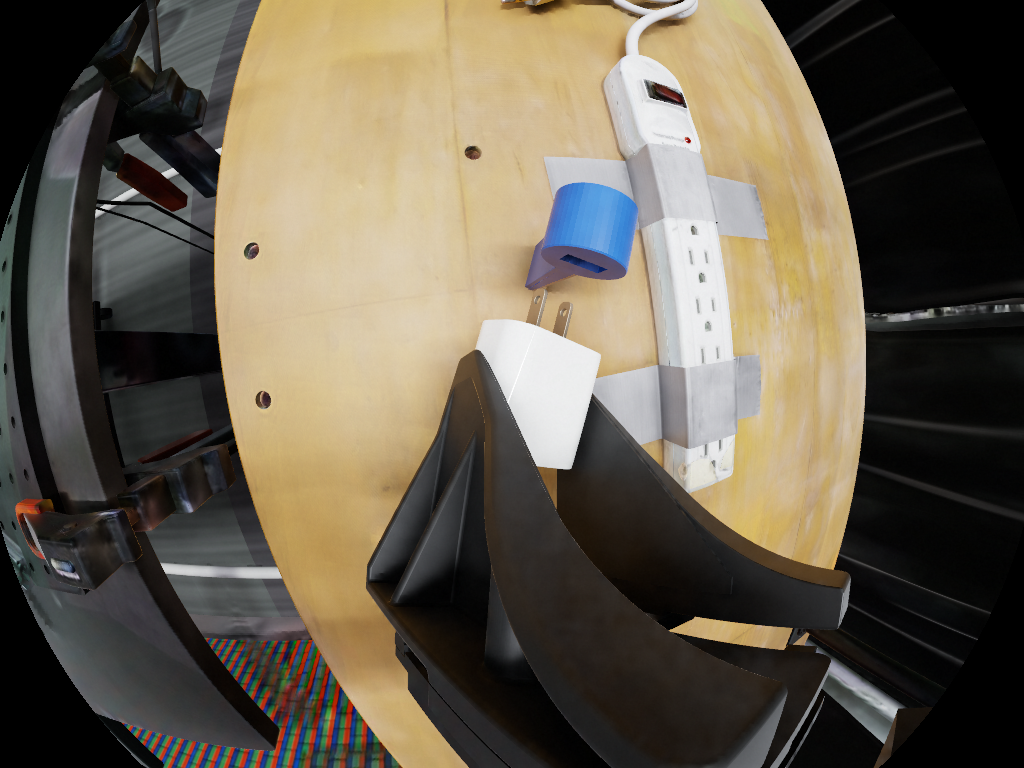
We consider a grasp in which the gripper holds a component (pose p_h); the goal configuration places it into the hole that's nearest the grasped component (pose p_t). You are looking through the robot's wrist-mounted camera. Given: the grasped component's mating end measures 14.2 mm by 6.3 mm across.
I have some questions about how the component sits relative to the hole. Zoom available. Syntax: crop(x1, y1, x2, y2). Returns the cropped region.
crop(420, 250, 690, 520)
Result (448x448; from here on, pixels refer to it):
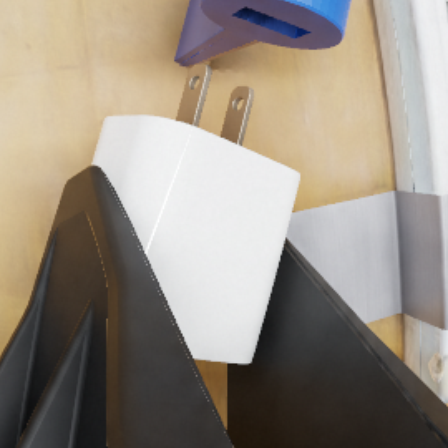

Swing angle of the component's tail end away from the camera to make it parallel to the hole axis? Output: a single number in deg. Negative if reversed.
4

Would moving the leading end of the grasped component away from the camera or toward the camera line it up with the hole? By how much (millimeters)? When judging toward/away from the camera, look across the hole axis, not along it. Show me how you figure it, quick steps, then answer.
Leading end at (223, 76), hole at (271, 23)
Gap along the axis ≈ 14.1 mm
Pushed straight in, it lands at (238, 16)
Its miss has a component of 0.7 px away from the camera
Scale that way ≈ 1.44 px/mm
Offset = 0.7 / 1.44 = 0.5 mm
Answer: toward, 0.5 mm

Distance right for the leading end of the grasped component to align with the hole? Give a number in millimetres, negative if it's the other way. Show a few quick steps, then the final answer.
Leading end at (223, 76), hole at (271, 23)
Gap along the axis ≈ 14.1 mm
Pushed straight in, it lands at (238, 16)
Its miss has a component of 33.3 px left
Scale that way ≈ 4.62 px/mm
Offset = 33.3 / 4.62 = 7.2 mm
Answer: 7.2

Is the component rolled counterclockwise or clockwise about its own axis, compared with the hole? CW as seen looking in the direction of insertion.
clockwise
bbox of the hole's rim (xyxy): [231, 6, 311, 38]
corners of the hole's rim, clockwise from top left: (231, 15), (245, 6), (311, 32), (294, 38)
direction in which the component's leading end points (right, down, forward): [0.26, -0.97, 0.02]
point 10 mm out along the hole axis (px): (261, 66)
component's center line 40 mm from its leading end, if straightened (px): (177, 258)
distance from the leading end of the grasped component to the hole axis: 7.2 mm
